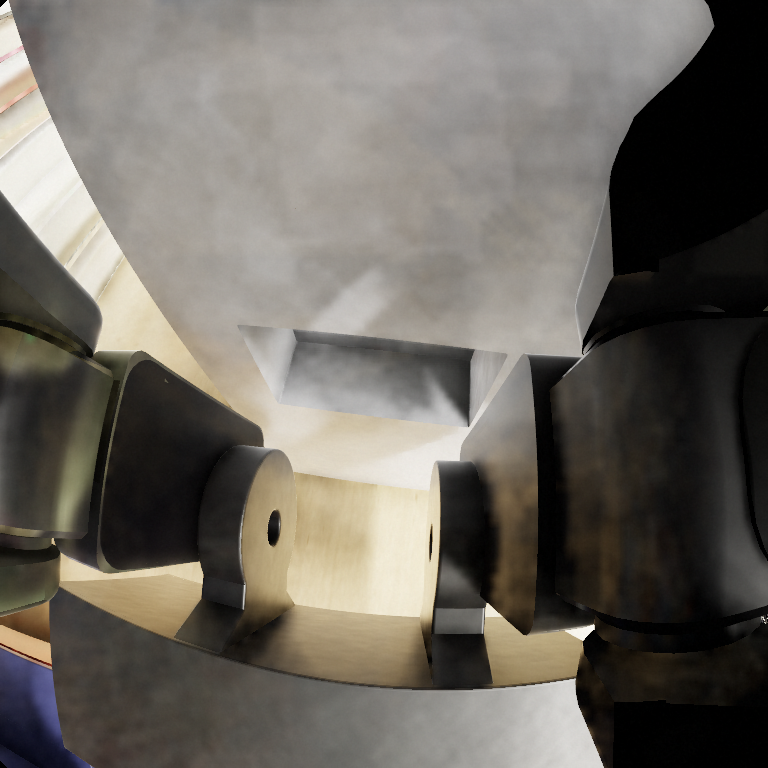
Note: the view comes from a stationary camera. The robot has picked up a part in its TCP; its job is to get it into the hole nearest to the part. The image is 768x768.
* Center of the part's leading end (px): (356, 457)
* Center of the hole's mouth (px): (369, 383)
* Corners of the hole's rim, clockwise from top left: (235, 324), (508, 353), (469, 427), (278, 403)
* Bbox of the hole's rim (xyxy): [235, 324, 508, 427]
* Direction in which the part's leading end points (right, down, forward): [0.07, -0.92, 0.38]

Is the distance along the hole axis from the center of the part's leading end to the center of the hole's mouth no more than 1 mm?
No
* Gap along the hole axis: 11.4 mm
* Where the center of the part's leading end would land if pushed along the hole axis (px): (368, 390)

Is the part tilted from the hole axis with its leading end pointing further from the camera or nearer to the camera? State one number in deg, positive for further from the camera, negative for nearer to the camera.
-6

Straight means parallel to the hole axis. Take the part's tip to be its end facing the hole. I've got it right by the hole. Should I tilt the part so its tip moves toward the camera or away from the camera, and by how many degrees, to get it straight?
Tip away from the camera, 6°

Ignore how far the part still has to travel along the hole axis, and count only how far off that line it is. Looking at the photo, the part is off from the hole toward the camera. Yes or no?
No

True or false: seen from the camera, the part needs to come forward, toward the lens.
True

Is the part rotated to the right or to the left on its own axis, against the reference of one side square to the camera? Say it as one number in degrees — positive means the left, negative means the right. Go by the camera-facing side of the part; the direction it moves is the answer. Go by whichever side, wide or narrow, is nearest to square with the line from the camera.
8

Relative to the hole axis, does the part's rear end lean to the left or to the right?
Right

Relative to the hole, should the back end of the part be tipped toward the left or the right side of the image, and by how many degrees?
Toward the left side, 4 degrees

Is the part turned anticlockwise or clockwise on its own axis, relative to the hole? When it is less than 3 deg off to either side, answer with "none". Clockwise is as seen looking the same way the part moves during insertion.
none

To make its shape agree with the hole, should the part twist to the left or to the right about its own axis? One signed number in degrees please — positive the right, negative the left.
2
